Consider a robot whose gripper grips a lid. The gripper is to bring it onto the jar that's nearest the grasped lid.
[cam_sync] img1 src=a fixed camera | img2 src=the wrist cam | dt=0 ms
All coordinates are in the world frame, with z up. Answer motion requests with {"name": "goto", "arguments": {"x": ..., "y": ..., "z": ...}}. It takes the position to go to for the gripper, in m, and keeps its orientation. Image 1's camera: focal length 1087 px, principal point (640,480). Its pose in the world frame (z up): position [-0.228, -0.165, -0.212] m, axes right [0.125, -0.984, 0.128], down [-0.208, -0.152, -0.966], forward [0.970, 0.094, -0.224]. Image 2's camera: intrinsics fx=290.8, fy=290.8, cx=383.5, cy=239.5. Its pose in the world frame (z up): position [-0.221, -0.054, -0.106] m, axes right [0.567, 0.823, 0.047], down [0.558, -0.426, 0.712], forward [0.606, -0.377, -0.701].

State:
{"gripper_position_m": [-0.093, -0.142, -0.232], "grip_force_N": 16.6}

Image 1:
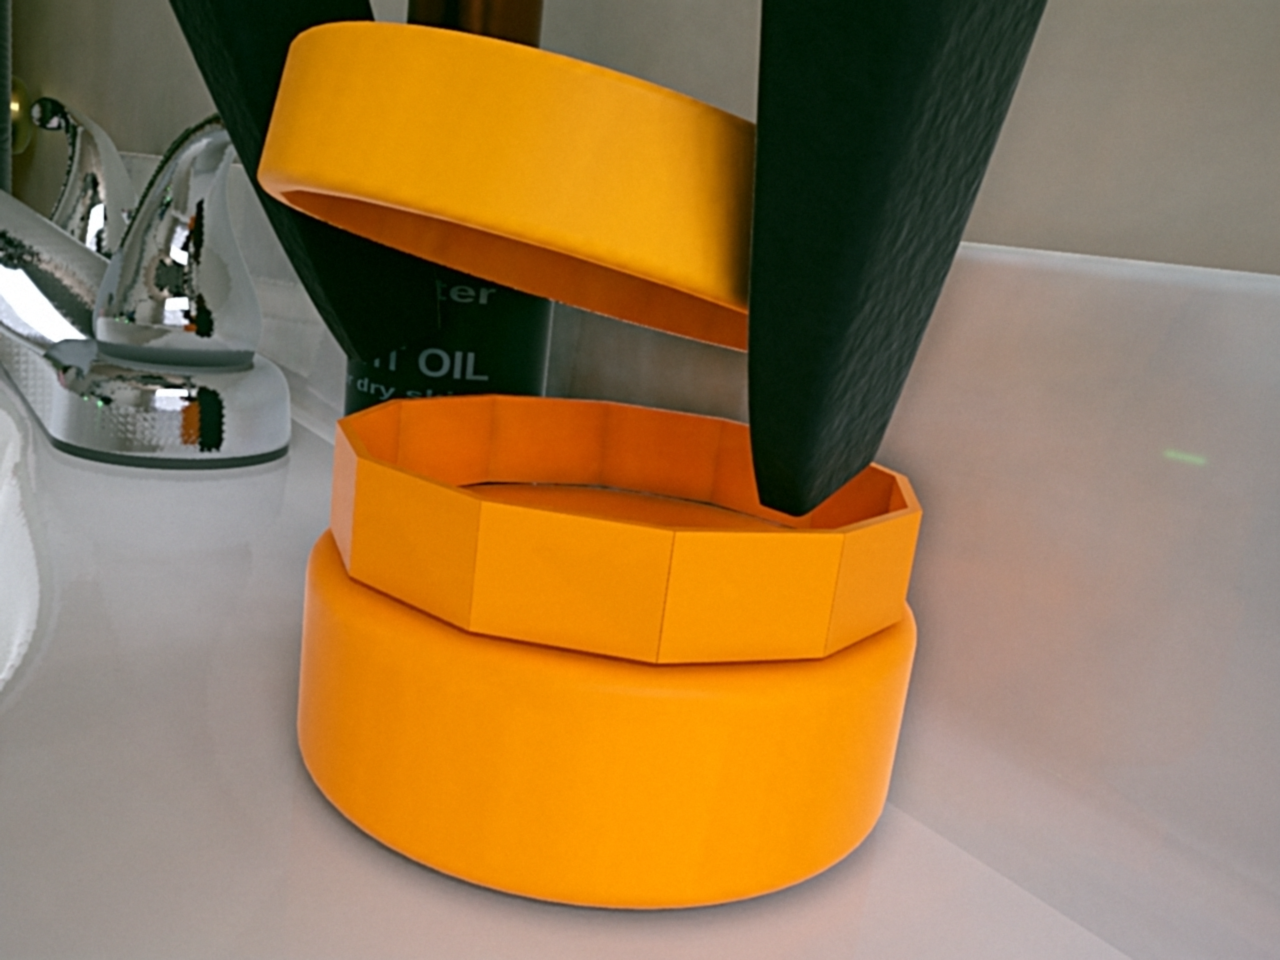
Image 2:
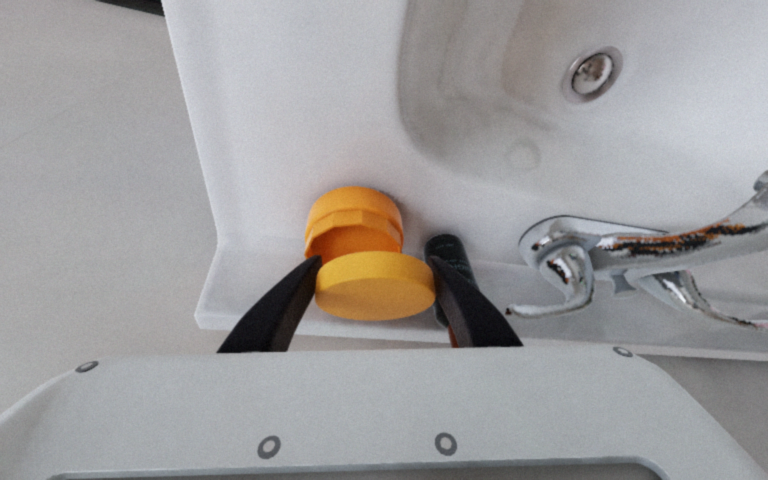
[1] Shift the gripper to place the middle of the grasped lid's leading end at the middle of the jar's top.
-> {"name": "goto", "arguments": {"x": -0.101, "y": -0.153, "z": -0.249}}
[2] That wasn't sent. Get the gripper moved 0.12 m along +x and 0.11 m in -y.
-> {"name": "goto", "arguments": {"x": 0.027, "y": -0.252, "z": -0.232}}
